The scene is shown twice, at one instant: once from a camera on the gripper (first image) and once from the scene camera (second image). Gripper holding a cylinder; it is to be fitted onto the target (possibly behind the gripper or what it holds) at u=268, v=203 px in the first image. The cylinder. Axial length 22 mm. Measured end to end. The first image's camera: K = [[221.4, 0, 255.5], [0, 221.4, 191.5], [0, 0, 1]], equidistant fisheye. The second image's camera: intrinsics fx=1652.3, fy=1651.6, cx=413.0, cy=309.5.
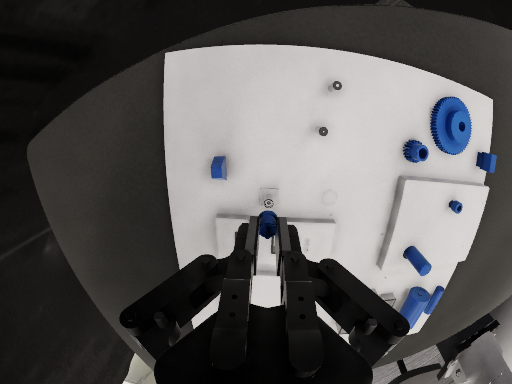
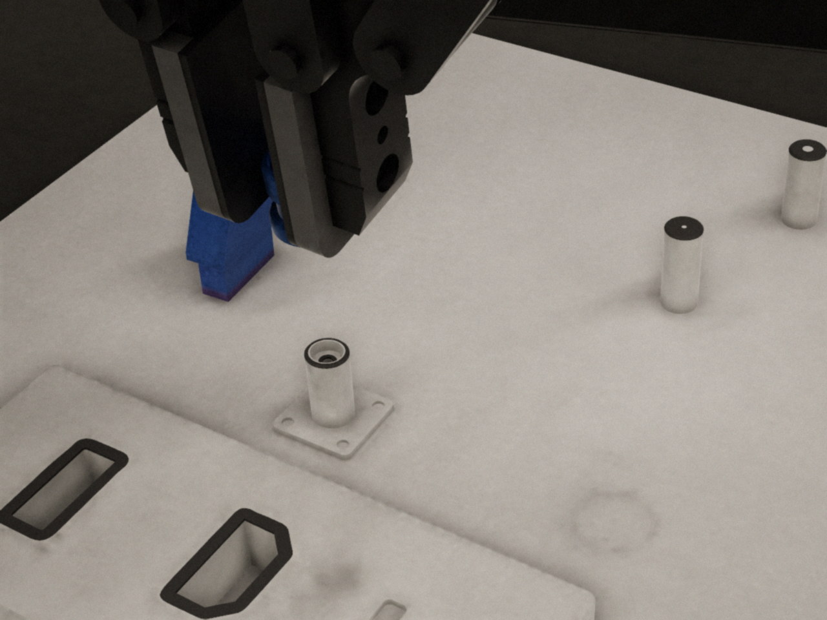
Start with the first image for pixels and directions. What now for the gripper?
Tilt the cylinder's tail end 10 degrees towards the camera, pivoting on its leading end. Then slide it straight on.
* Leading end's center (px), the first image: (267, 218)
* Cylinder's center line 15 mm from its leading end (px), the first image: (267, 230)
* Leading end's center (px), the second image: (313, 220)
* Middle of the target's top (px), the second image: (326, 351)
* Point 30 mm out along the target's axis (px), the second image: (313, 218)
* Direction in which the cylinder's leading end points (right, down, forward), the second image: [0.11, 0.67, 0.74]
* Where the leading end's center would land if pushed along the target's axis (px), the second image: (326, 351)
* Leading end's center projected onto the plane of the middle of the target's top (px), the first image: (268, 203)
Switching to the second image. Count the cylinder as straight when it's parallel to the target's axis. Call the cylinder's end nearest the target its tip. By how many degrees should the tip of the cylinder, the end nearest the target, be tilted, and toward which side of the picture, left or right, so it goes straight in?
5° to the left
